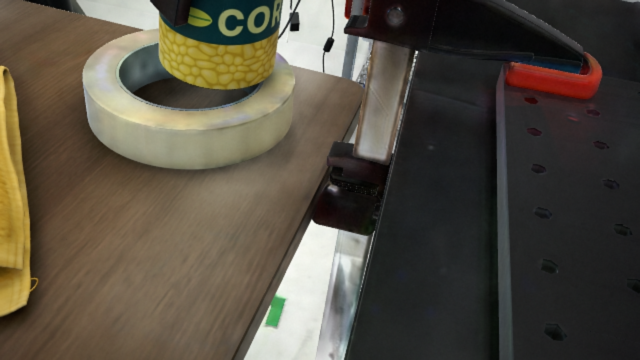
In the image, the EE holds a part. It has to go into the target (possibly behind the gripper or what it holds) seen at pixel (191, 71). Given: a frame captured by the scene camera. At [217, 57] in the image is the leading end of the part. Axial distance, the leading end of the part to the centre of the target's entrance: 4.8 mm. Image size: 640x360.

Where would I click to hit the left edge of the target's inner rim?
[118, 69]
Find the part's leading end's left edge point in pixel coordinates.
[158, 53]
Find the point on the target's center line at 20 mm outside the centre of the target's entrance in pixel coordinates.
[191, 38]
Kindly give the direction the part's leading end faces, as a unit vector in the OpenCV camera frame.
[-0.16, 0.74, 0.65]
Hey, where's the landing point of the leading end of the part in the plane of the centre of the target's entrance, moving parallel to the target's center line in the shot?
[217, 65]
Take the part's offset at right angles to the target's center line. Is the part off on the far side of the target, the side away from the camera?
Yes
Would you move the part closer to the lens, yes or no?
Yes
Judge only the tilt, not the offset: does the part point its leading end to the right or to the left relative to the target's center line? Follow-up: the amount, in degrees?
2 deg left
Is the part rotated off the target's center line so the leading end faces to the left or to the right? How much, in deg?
2 deg left
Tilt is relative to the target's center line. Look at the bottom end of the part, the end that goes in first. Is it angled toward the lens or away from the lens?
away
